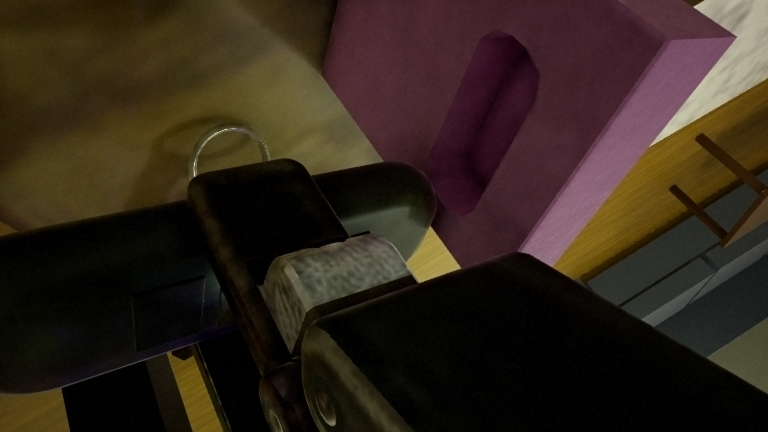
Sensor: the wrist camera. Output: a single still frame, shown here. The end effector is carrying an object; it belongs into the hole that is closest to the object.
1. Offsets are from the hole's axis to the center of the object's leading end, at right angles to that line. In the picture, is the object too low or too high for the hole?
It's too low in the picture.
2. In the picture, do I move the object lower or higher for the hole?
Move it higher in the picture.
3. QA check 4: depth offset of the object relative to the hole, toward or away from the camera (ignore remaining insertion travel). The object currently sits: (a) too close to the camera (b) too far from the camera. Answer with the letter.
b
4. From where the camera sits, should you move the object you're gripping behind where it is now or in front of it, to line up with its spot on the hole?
In front
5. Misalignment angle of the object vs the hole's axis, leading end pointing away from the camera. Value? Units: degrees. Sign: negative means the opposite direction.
1
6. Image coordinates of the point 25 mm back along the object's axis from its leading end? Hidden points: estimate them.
(332,239)
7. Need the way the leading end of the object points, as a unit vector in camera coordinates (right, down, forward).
[0.82, -0.21, 0.53]
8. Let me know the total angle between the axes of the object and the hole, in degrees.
1
